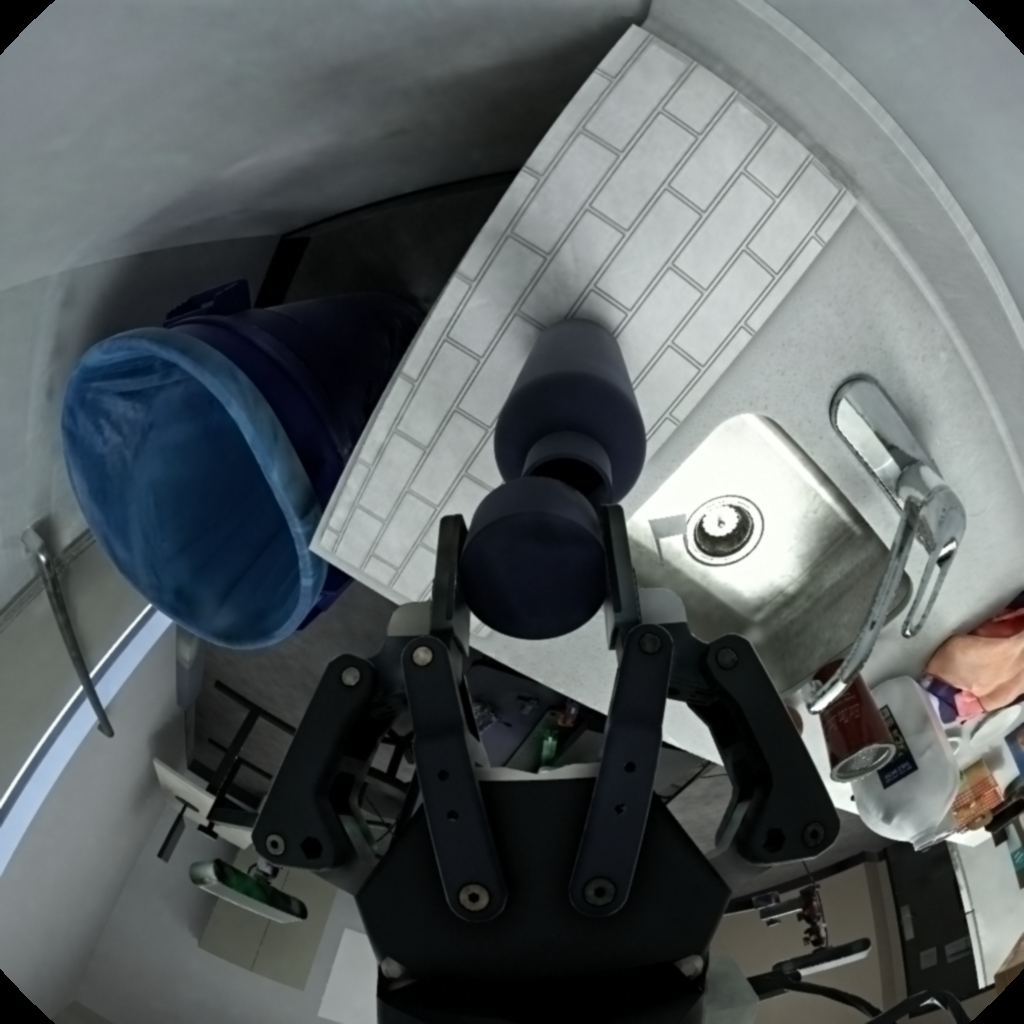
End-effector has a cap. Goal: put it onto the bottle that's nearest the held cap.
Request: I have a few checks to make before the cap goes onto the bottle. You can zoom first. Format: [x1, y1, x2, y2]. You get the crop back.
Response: [350, 360, 650, 660]
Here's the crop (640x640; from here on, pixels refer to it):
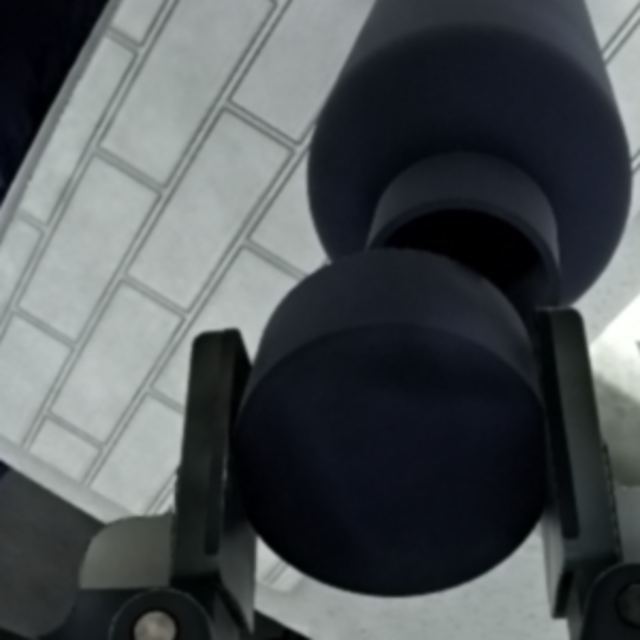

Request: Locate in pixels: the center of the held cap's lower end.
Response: (395, 376)

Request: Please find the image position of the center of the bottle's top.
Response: (459, 290)

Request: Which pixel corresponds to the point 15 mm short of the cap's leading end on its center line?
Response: (393, 427)

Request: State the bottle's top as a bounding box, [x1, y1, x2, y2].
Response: [359, 198, 559, 373]

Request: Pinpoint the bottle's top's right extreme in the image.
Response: (560, 304)

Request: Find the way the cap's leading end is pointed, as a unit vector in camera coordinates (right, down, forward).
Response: [0.06, -0.42, 0.91]

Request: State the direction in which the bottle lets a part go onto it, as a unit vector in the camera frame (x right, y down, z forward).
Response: [0.14, -0.53, 0.84]

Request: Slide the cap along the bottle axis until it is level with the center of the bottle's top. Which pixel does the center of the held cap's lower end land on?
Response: (413, 274)

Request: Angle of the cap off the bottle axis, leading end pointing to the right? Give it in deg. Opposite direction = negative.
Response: -4.5

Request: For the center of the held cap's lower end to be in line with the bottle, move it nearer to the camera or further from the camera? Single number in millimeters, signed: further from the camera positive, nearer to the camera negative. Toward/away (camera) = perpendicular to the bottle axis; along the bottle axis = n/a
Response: 2

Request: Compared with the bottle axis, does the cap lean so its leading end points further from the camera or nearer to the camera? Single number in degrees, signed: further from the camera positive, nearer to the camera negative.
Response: 7.6
